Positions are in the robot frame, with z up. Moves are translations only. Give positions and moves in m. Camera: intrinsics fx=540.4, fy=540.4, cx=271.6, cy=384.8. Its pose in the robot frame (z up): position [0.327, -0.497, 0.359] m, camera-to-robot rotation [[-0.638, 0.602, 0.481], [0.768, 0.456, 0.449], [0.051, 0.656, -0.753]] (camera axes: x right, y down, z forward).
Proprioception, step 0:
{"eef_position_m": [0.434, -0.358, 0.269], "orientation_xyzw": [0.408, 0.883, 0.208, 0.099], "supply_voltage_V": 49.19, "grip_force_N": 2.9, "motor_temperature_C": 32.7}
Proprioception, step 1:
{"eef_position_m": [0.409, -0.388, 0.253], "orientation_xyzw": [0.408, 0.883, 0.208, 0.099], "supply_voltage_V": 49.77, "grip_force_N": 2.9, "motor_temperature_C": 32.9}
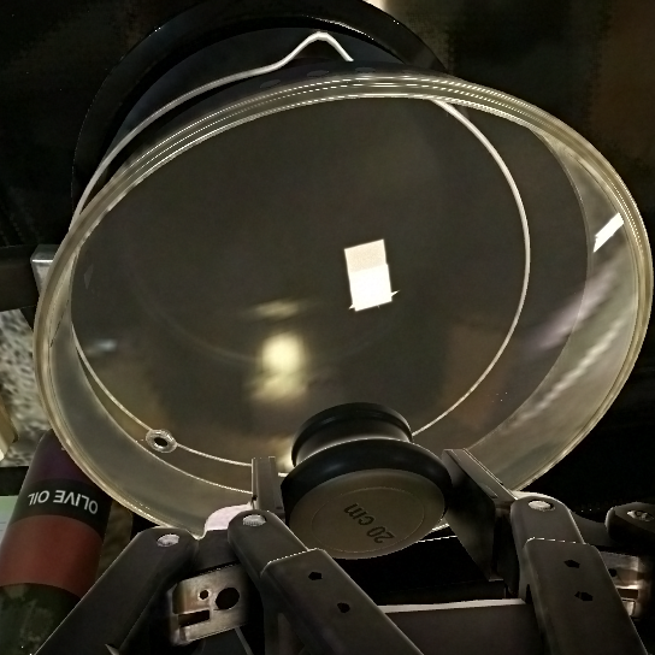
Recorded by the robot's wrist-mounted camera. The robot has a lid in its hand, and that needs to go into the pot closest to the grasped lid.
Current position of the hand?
[0.409, -0.388, 0.253]
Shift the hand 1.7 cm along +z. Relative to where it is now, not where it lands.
[0.000, 0.000, 0.017]
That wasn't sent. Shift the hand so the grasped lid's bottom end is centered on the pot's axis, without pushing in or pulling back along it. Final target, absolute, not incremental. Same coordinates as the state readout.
[0.423, -0.388, 0.253]
